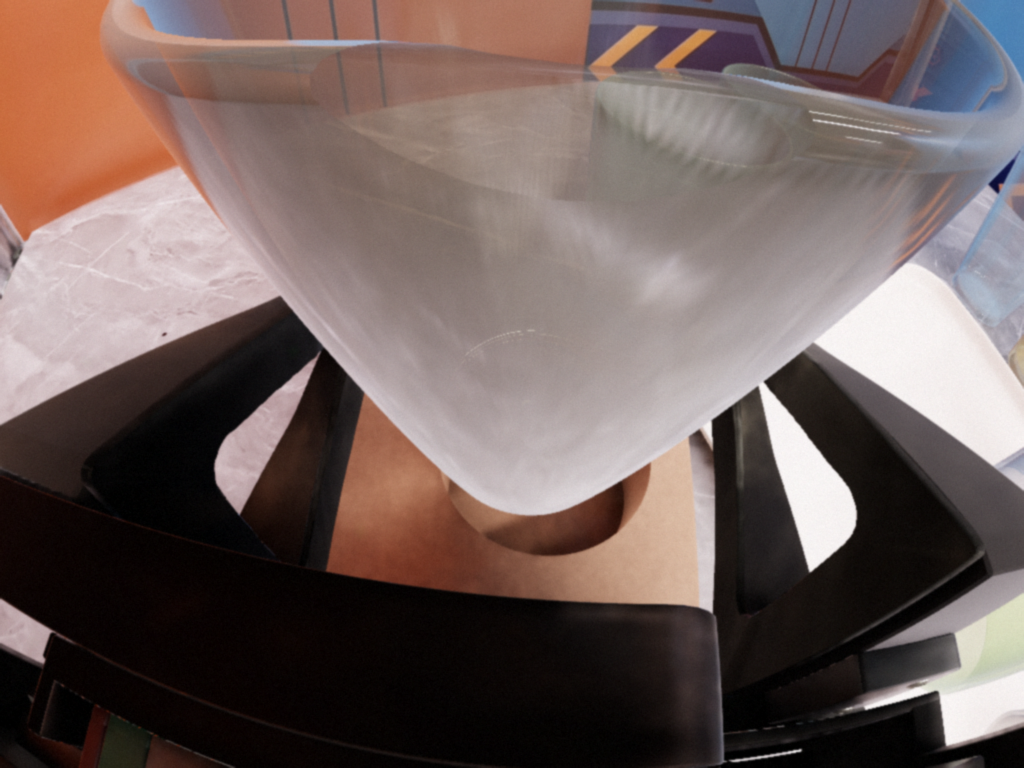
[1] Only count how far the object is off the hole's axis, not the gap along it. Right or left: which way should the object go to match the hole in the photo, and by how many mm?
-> Right, 6.9 mm

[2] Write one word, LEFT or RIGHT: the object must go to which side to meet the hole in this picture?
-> RIGHT

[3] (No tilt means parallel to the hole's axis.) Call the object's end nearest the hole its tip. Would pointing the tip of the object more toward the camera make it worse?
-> No

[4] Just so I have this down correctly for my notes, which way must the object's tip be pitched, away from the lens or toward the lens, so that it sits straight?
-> Toward

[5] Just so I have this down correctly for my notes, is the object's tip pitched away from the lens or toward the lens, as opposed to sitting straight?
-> Away

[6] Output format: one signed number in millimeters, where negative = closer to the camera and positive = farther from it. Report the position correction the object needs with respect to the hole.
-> -4.3

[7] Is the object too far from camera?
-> Yes
